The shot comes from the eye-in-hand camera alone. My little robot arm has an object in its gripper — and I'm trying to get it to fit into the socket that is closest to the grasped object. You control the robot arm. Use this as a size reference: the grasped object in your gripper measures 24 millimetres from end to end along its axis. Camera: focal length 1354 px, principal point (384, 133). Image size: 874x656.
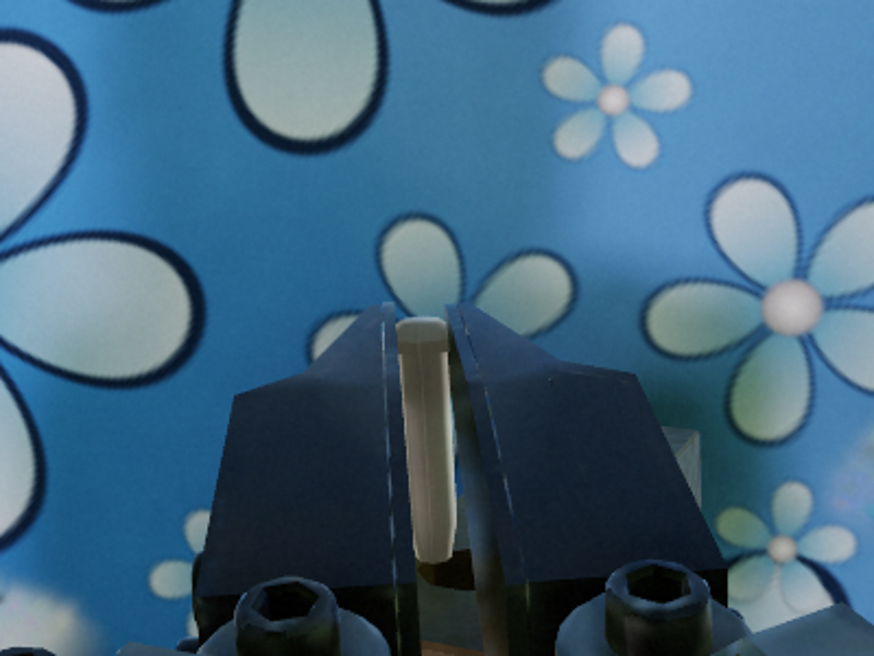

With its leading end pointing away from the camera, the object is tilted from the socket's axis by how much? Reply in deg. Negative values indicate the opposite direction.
-1
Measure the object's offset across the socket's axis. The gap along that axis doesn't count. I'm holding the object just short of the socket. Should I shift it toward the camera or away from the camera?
I should shift it toward the camera.
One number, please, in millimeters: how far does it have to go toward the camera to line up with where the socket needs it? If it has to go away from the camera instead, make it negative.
+3 mm
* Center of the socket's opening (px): (468, 569)
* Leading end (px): (434, 556)
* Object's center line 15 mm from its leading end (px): (425, 407)
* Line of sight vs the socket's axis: 67 deg
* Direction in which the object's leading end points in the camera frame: [0.06, 1.00, 0.07]
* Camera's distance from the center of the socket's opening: 13.7 cm
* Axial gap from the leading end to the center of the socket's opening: 0 mm
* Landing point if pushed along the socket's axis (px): (434, 558)
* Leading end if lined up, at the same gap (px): (468, 567)
